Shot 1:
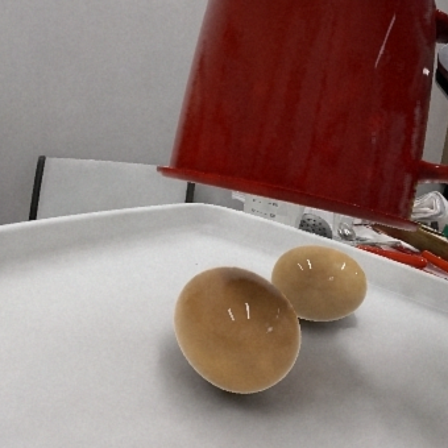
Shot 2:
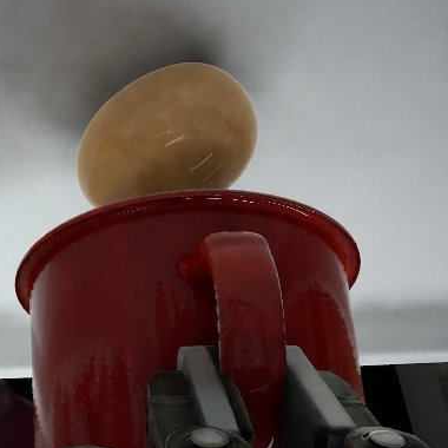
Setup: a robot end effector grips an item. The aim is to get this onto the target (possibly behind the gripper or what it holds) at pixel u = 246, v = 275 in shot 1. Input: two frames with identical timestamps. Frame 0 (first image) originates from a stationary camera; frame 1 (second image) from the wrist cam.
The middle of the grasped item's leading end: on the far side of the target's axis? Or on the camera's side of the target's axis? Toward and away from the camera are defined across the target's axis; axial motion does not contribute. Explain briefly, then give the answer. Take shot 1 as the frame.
Shot 1: leading end at x=289, y=199, target at x=246, y=275
Shot 2: leading end at x=182, y=275, target at x=180, y=201
Let g be the gap along the axis, d the offset away from shot 1's camera, and s the offset to the right in shot 1
s ≈ 9.8 mm
In shot 1 it looks 28.8 mm out along the axis: 0.95 g + 0.3 d - 0.01 s = 28.8
In shot 2 it looks -2.7 mm across the axis (right is positive): -0.99 d - 0.13 s = -2.7
Solving: g = 30.0 mm, d = 1.4 mm
Answer: Far side

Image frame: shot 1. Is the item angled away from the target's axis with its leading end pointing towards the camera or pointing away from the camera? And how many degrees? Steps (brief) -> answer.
If it were straight, the item would be seen about 85° from end-on
It's seen about 88° from end-on
Its rear end leans 88 - 85 = 3° away from the camera, so its leading end points towards the camera
Answer: Towards, 3°

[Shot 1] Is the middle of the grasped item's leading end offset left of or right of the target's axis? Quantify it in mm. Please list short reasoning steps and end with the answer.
Leading end at x=289, y=199, target at x=246, y=275
Gap along the axis ≈ 29.9 mm
Pushed straight on, it lands at x=272, y=279
Its miss has a component of 26.9 px right
Scale that way ≈ 2.74 px/mm
Offset = 26.9 / 2.74 = 9.8 mm
Answer: Right, 9.8 mm
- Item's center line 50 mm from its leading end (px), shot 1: x=315, y=64
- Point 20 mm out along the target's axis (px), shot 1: x=256, y=221
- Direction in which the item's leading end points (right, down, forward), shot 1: [-0.18, 0.92, 0.35]
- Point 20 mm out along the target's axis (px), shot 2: x=189, y=259
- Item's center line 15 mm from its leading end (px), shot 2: x=186, y=325
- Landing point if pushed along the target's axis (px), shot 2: x=168, y=185
